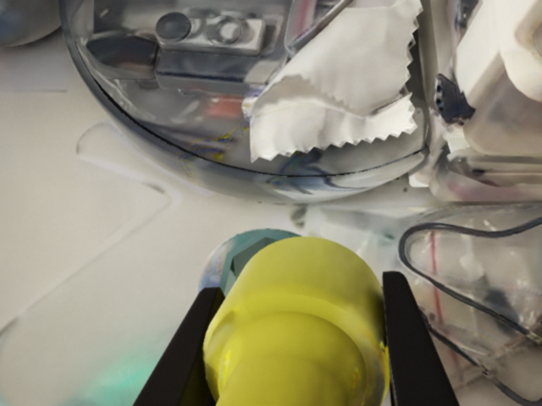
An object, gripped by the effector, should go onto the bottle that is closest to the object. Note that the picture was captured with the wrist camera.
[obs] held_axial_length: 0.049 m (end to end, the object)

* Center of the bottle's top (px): [274, 285]
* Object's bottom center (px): [309, 308]
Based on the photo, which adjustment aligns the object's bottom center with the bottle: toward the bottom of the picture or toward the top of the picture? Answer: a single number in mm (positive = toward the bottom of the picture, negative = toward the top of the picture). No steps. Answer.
-6
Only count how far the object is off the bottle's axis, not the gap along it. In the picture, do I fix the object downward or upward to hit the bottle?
Fix it upward in the picture.
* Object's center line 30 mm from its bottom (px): [287, 394]
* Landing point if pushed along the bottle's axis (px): [305, 315]
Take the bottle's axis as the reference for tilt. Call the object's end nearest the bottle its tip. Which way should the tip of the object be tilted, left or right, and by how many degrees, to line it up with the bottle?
Left, 11 degrees
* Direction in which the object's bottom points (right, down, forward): [0.16, -0.23, 0.96]
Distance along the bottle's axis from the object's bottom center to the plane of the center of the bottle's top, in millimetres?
Can't tell exactly from nearly end-on: probably 3 to 16 mm. A look from the side would help.
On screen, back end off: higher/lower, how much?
Lower, 32°
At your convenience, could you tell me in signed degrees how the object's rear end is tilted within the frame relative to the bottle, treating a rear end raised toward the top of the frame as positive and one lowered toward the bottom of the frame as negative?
-32°
